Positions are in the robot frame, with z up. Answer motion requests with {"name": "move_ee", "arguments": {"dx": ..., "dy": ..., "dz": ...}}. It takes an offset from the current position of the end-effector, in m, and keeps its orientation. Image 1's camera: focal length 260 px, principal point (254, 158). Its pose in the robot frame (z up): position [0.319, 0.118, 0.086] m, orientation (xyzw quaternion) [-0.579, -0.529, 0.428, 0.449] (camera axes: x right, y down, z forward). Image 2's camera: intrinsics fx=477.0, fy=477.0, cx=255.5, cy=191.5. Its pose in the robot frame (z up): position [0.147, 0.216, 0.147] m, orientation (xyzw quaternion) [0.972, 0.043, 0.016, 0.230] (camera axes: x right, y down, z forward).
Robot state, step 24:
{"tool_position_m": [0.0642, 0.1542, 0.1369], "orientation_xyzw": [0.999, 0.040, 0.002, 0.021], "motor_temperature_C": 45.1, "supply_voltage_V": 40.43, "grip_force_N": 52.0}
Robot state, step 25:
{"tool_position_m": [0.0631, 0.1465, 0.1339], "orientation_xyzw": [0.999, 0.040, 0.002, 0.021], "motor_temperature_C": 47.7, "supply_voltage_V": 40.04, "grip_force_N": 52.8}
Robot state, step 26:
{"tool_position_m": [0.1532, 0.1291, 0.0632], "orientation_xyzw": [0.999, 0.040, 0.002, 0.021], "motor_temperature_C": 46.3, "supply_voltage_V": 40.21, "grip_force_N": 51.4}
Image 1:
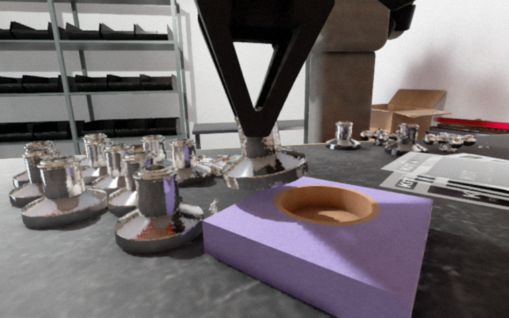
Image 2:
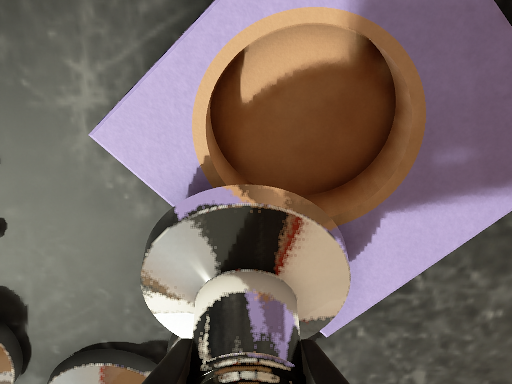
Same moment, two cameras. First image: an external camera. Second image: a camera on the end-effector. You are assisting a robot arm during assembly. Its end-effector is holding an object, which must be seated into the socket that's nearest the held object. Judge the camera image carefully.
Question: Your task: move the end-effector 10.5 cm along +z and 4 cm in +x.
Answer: {"name": "move_ee", "arguments": {"dx": 0.0400, "dy": 0.0000, "dz": 0.1050}}
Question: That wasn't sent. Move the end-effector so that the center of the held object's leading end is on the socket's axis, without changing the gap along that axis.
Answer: {"name": "move_ee", "arguments": {"dx": 0.0144, "dy": 0.0360, "dz": 0.0000}}
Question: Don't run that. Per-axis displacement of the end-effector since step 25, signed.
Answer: [0.0901, -0.0174, -0.0707]
